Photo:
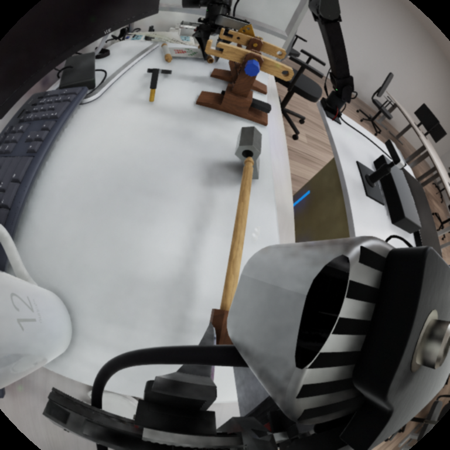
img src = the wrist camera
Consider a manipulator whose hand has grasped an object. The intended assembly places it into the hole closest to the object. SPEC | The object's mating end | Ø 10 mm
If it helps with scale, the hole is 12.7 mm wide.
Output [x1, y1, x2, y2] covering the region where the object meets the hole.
[200, 100, 300, 200]
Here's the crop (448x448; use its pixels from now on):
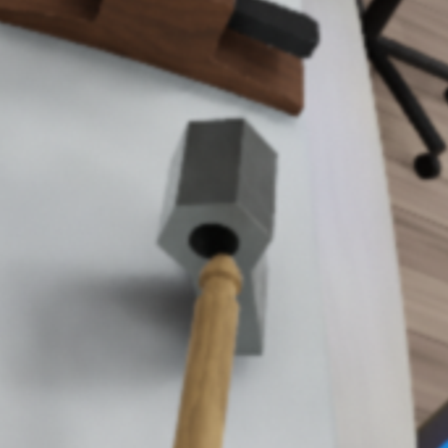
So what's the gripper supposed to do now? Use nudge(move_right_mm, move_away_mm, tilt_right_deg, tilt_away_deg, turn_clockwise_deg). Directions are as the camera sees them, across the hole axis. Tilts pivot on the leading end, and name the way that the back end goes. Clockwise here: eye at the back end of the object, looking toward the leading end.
nudge(-2.7, 2.4, 1, 1, 0)
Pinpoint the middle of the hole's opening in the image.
[213, 242]
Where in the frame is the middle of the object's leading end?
[222, 262]
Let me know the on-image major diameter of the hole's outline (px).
52 px
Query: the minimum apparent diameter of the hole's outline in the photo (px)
36 px
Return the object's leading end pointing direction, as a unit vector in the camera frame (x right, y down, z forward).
[0.17, -0.88, 0.44]
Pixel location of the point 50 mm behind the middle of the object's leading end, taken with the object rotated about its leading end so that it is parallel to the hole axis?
[203, 435]
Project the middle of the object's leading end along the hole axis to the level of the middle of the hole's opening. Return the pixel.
[225, 236]
